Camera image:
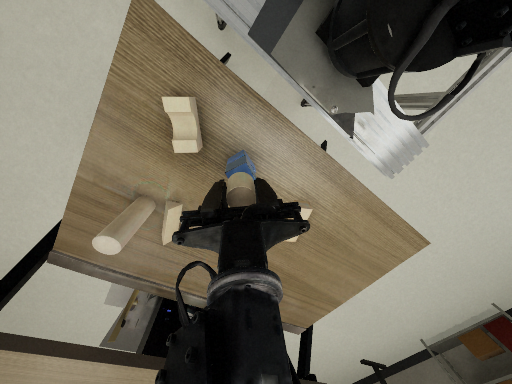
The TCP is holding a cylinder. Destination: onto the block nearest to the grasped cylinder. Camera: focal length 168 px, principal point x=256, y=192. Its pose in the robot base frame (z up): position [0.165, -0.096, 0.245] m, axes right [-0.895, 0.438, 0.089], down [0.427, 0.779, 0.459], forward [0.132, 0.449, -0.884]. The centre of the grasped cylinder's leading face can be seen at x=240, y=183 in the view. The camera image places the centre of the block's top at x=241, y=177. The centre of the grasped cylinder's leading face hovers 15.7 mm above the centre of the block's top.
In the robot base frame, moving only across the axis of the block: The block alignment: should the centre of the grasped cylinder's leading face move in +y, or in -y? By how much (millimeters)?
0 mm
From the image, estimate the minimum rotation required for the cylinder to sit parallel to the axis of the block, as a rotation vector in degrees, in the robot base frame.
[5, -3, 0]
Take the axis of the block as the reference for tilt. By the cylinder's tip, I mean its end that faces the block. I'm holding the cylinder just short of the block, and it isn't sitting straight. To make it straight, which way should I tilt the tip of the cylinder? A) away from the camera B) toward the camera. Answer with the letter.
A
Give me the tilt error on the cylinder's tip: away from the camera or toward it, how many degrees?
Toward the camera, 6°
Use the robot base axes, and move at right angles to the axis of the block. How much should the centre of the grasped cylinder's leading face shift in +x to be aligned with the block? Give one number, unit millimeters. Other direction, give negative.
0
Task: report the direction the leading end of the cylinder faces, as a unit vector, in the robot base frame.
[-0.05, -0.09, -1.00]
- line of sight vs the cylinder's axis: 30°
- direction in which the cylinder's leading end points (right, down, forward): [-0.09, -0.55, 0.83]
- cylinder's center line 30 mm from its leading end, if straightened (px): x=241, y=196
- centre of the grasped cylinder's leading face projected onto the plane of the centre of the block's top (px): x=240, y=178
